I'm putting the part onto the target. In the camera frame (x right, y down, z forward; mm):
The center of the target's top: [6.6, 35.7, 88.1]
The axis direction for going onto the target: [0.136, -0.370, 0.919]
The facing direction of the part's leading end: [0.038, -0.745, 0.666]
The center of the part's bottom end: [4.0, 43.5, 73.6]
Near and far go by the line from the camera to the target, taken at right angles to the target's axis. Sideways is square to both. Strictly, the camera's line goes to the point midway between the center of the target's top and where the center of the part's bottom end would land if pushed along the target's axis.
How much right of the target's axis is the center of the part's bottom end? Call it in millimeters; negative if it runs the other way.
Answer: 0
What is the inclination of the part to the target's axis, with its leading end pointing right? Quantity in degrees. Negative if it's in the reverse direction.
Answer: -6.0
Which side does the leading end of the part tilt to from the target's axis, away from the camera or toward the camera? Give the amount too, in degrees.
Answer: toward, 26.2°
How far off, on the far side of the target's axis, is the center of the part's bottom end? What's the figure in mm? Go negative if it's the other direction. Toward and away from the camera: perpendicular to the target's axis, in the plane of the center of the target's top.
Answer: 2
